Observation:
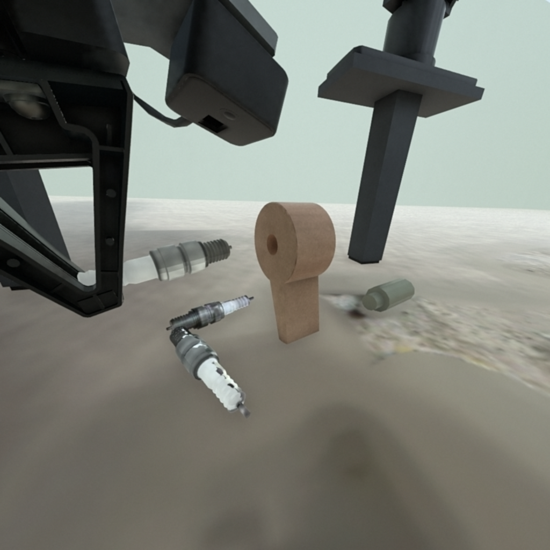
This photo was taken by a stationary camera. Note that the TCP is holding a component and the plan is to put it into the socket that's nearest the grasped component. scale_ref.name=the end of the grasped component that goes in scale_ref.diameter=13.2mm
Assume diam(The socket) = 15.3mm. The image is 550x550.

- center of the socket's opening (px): (272, 244)
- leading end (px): (231, 246)
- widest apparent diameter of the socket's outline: 21 px
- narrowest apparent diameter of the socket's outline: 11 px
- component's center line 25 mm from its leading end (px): (193, 256)
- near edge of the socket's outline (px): (277, 244)
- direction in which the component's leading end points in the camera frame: [0.77, -0.31, 0.57]
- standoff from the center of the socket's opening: 30.0 mm
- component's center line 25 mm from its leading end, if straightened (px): (191, 251)
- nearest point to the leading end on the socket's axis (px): (232, 249)
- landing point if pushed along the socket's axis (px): (271, 242)

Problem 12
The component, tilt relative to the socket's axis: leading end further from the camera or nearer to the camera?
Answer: further

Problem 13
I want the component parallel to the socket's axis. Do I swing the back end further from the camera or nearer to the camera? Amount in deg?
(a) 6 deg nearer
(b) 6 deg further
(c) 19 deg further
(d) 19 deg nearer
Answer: b

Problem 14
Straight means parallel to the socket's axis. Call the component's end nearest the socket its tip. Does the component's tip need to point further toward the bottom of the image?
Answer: Yes
